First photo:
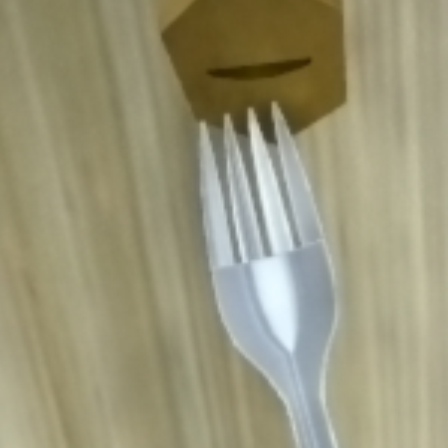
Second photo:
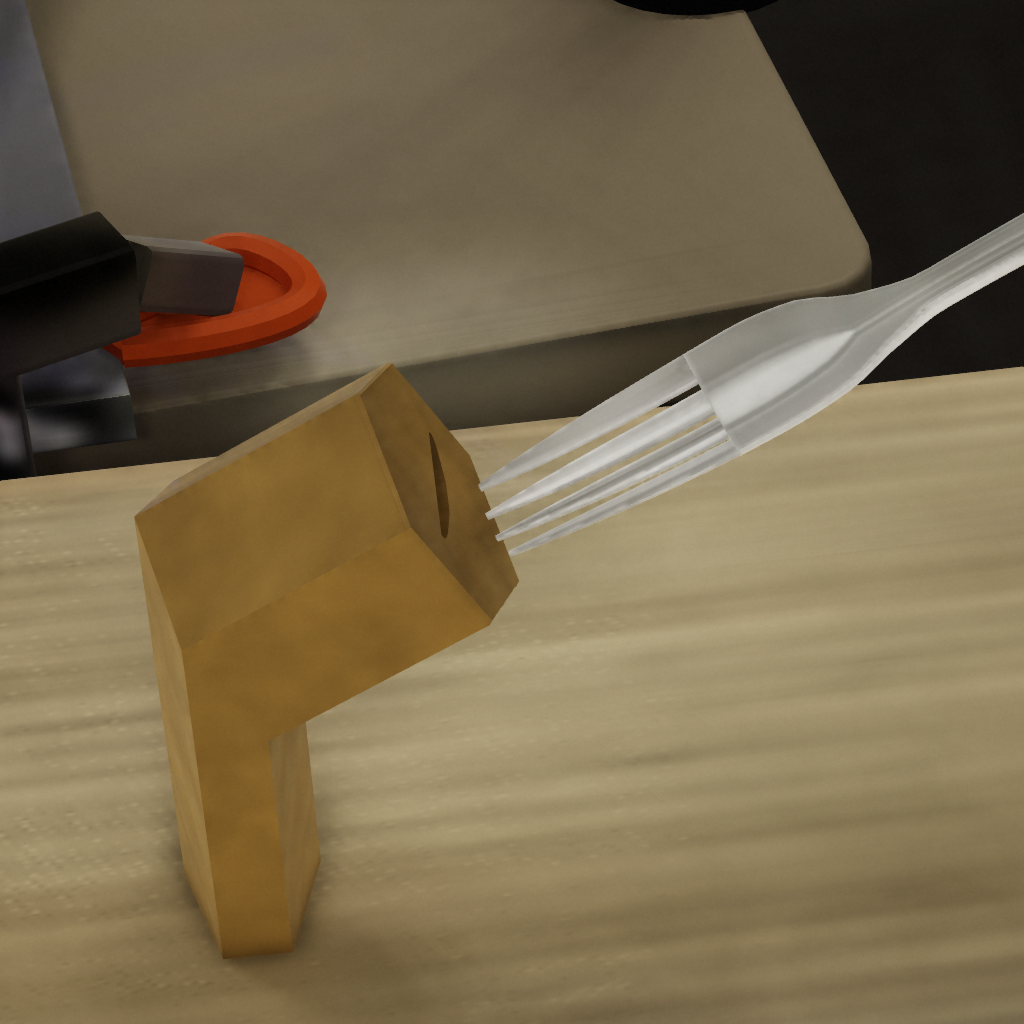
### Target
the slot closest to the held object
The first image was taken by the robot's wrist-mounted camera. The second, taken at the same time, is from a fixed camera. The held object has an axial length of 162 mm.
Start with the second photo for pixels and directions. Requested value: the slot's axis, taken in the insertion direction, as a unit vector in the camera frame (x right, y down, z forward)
[-0.85, 0.45, 0.28]
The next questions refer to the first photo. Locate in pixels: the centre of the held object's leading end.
[237, 110]
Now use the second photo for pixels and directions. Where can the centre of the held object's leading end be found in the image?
[490, 525]
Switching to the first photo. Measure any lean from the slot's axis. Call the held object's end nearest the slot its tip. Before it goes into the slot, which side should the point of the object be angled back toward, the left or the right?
It should be angled back toward the right.
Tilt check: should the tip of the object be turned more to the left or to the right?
right
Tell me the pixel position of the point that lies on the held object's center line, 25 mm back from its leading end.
[260, 211]
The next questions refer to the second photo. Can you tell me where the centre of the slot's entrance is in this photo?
[441, 490]
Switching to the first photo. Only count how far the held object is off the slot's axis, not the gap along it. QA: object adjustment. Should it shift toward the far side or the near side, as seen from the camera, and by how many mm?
Near side, 6 mm
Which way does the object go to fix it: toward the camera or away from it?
Toward the camera, 6 mm.
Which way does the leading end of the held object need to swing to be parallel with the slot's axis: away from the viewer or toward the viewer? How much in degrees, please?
5.7 degrees away
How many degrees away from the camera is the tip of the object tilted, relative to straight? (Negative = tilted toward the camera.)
-5.7°
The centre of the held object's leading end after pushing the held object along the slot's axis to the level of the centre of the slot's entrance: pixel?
[237, 94]
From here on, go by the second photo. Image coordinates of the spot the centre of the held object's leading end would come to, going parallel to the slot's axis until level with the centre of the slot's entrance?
[463, 540]
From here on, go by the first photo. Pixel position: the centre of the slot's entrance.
[260, 71]
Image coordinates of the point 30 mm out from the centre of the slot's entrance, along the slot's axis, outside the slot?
[261, 189]
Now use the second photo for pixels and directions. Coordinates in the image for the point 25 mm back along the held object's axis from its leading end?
[646, 443]
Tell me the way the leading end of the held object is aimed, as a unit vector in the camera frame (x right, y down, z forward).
[-0.88, 0.46, 0.05]
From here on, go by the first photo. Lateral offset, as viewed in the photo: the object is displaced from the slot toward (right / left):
Left
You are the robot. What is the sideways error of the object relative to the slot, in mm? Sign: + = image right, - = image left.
-5 mm
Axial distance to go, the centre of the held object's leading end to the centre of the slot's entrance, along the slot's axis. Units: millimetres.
4 mm
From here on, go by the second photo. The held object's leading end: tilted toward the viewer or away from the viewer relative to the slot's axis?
Toward
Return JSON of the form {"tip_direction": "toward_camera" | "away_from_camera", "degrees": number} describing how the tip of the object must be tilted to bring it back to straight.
{"tip_direction": "away_from_camera", "degrees": 13.0}
